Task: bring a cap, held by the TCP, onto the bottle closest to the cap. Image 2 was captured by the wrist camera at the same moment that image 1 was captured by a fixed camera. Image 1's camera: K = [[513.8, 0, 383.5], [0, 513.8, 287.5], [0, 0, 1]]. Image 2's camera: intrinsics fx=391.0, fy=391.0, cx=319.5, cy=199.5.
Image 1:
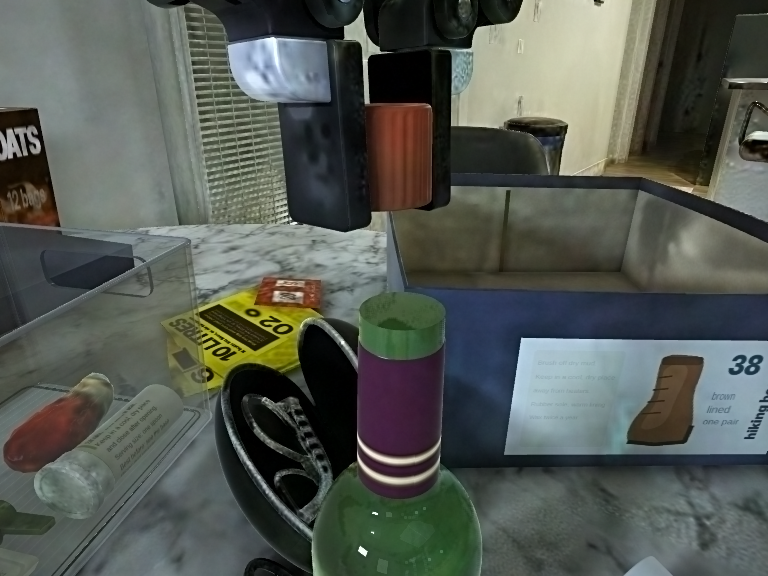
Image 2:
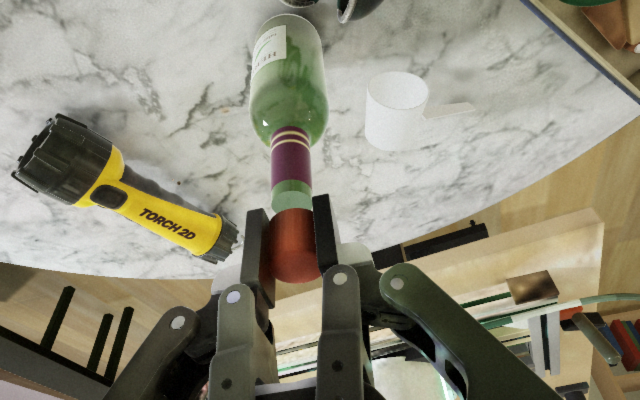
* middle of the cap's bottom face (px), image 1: (381, 201)
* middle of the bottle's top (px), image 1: (402, 309)
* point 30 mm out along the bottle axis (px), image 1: (405, 183)
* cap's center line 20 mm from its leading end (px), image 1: (379, 113)
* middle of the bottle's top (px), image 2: (292, 205)
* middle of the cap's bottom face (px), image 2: (296, 226)
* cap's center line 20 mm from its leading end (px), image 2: (297, 264)
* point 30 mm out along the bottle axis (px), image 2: (293, 255)
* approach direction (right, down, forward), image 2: [-0.07, -0.74, 0.67]
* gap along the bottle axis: 23 mm
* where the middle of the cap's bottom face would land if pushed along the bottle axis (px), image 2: (294, 187)
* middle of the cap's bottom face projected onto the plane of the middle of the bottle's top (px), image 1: (381, 290)
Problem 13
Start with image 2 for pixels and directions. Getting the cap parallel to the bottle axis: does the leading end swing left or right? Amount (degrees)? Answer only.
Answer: 0°
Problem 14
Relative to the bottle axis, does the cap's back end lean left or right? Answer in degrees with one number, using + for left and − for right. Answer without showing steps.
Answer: 0
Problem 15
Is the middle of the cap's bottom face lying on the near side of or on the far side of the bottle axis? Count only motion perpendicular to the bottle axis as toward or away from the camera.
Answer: near side
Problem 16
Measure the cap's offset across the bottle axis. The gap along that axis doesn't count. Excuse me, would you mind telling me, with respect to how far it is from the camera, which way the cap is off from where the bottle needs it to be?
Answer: Too near the camera
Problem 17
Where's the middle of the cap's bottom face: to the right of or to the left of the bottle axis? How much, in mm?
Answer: right, 2 mm
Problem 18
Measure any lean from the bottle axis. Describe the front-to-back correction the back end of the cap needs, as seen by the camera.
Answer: Leaning away from the camera
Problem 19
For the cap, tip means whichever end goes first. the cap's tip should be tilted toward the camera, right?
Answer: yes
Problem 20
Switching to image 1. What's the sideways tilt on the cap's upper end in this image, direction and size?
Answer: Left, 2°
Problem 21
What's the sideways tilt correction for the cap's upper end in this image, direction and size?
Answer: Right, 2°
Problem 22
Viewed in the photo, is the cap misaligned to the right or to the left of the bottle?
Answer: Left
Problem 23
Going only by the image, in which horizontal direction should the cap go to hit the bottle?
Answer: Rightward
